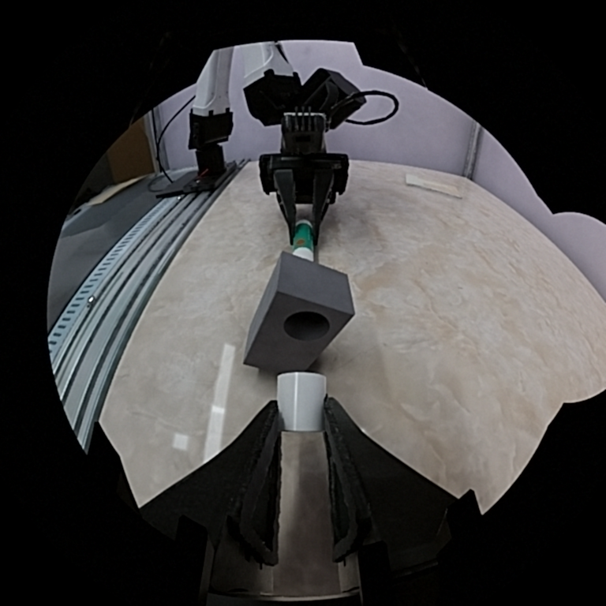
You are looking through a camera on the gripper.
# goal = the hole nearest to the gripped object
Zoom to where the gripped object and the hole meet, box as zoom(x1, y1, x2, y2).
zoom(220, 260, 400, 440)
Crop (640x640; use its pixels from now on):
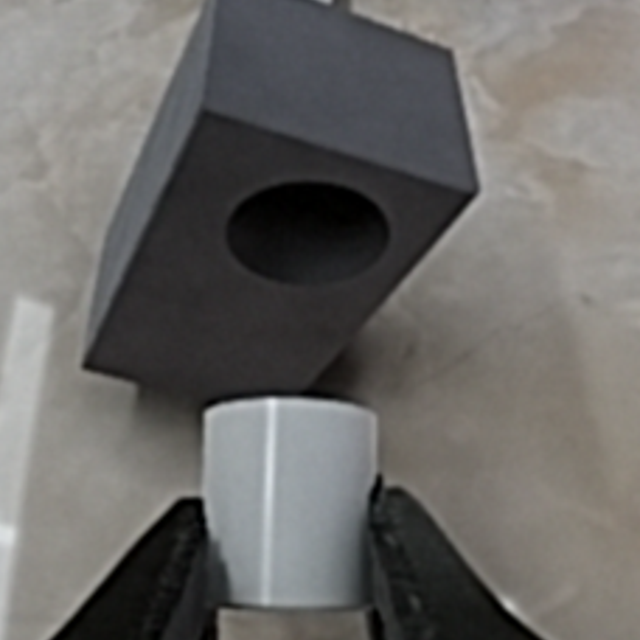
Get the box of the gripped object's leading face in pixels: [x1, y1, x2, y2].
[205, 399, 375, 434]
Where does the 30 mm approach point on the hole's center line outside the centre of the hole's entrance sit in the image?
(307, 454)
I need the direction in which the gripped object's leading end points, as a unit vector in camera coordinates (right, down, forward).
[0.02, -0.86, 0.50]
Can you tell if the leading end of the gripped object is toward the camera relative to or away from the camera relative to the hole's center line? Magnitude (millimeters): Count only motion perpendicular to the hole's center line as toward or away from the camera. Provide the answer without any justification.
Away, 4.1 mm
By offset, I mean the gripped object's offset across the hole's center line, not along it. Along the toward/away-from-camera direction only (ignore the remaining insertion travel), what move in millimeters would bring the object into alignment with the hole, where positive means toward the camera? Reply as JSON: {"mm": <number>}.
{"mm": 4.1}
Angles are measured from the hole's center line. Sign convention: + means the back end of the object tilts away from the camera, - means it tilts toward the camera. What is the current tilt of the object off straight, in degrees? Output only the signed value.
+15
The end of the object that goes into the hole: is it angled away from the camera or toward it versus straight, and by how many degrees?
Toward the camera, 15°
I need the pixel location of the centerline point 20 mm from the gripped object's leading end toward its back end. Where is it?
(287, 592)
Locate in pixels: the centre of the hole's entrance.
(307, 237)
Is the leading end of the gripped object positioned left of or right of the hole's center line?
Left
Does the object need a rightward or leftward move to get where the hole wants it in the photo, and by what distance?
Rightward, 1.9 mm
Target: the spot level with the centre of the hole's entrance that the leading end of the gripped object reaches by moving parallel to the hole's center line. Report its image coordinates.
(292, 257)
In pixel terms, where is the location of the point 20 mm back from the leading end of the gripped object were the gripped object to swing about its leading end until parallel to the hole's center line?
(288, 586)
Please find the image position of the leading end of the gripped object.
(290, 418)
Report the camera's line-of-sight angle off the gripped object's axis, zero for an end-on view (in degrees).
78°
